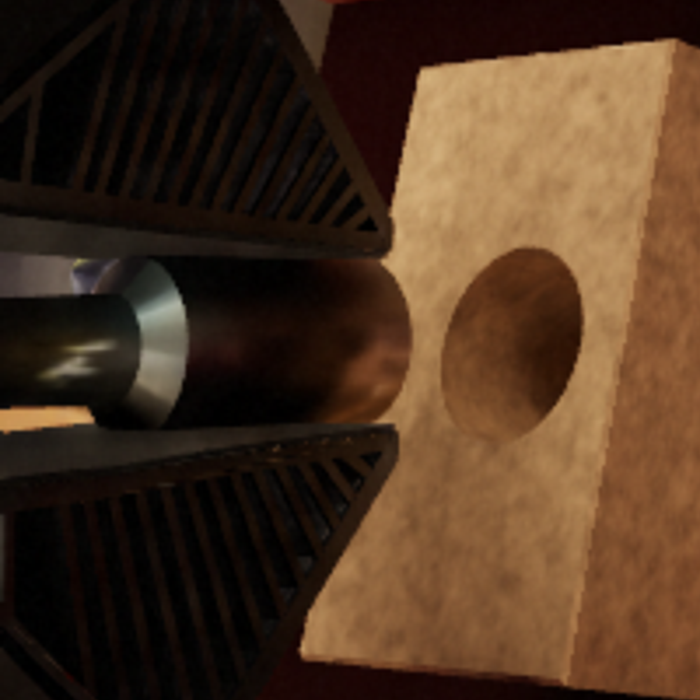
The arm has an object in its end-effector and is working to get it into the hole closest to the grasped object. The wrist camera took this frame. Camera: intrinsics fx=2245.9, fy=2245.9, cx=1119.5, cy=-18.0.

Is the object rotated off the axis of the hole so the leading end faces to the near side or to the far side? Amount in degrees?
1° to the far side
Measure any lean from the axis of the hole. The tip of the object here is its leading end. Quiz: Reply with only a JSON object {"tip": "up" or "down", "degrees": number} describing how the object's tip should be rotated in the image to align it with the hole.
{"tip": "down", "degrees": 13}
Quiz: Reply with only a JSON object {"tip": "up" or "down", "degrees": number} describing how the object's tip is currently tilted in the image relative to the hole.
{"tip": "up", "degrees": 13}
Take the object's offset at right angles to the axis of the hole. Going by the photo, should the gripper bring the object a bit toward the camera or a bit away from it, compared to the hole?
A bit toward the camera, 5.4 mm.
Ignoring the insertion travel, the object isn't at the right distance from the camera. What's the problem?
It's too far from the camera.
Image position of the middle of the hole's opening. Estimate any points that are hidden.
[510, 344]
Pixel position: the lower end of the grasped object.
[356, 341]
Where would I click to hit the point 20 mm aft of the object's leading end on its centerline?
[150, 348]
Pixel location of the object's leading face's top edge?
[367, 257]
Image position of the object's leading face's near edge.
[411, 355]
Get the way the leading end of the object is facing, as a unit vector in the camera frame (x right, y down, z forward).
[0.56, 0.10, 0.82]
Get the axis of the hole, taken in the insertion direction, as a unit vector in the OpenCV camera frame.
[0.54, 0.32, 0.78]
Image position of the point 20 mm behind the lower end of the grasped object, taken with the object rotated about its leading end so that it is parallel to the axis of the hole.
[160, 294]
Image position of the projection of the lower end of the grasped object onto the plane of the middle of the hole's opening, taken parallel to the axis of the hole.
[462, 367]
